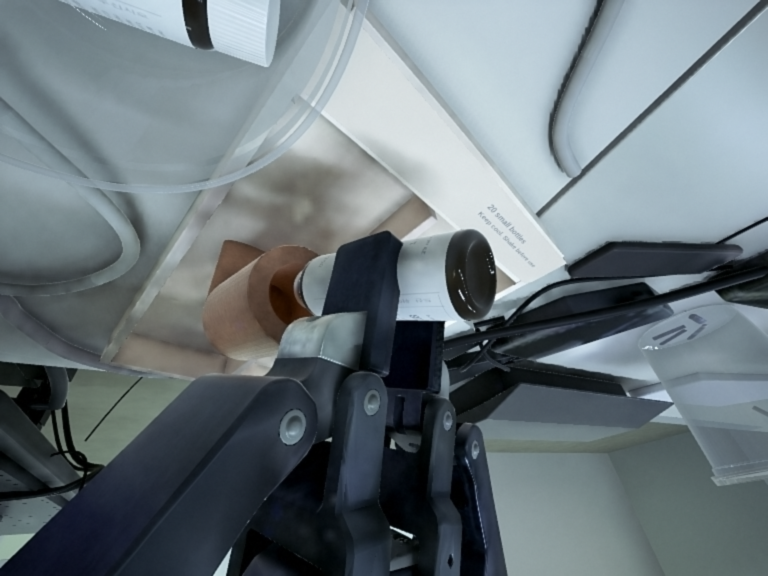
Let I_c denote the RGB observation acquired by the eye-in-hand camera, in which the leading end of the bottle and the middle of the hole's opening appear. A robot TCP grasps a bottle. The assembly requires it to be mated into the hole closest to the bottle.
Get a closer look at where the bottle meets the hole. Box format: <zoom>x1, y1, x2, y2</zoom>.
<zoom>160, 100, 530, 470</zoom>
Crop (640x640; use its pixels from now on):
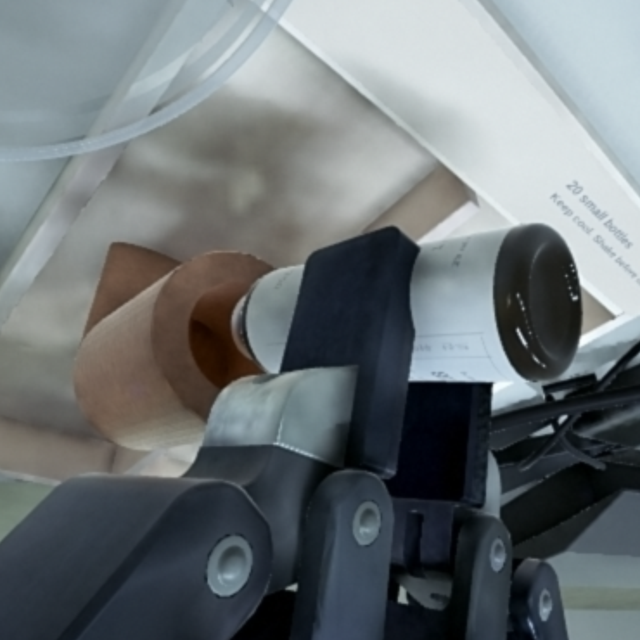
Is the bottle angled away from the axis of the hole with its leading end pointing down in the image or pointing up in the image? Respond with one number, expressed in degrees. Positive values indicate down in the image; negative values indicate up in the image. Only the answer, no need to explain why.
-11
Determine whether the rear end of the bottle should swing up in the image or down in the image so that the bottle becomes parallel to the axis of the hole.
Up
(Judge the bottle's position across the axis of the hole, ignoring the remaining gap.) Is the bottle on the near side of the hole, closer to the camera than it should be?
Yes
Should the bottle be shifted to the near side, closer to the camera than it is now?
No
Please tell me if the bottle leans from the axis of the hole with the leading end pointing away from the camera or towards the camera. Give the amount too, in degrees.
Towards, 1°
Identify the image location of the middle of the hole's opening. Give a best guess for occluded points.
(244, 338)
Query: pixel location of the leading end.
(261, 326)
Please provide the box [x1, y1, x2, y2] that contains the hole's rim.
[188, 281, 293, 397]
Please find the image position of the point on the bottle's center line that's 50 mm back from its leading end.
(443, 310)
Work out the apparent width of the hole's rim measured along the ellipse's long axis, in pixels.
119 px
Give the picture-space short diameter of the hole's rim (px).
102 px
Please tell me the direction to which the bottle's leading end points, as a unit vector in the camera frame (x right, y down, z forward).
[-0.77, 0.05, 0.64]
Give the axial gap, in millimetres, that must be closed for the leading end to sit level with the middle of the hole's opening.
13 mm
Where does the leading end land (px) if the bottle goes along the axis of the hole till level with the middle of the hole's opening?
(232, 338)
